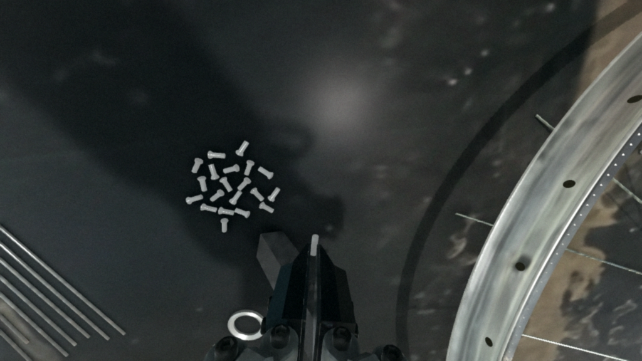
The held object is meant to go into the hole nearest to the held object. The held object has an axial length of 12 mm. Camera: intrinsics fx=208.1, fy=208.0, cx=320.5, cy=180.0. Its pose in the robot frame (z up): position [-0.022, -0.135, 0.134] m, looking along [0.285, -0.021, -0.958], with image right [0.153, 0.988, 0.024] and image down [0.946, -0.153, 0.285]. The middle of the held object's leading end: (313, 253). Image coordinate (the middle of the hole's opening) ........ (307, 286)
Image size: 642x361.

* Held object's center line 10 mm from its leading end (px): (315, 239)
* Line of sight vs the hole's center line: 47°
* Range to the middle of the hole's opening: 15.0 cm
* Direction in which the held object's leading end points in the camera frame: [-0.13, 0.94, 0.32]
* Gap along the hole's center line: 26 mm
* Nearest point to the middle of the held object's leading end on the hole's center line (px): (316, 252)
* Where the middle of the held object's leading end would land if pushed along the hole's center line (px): (303, 287)
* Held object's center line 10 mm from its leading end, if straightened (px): (316, 239)
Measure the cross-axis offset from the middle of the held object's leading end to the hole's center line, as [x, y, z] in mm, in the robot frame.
[0.9, 2.2, -1.9]
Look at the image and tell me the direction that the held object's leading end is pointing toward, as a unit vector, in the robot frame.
[0.96, -0.28, -0.04]
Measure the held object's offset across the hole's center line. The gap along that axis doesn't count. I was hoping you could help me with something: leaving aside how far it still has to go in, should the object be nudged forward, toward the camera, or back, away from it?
back
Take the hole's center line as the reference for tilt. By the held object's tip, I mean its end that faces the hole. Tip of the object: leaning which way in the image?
Right
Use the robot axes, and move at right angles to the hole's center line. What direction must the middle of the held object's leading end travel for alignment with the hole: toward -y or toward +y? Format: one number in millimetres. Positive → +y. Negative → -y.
2
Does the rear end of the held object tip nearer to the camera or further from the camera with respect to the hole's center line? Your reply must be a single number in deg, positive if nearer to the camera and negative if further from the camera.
3
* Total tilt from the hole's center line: 7°
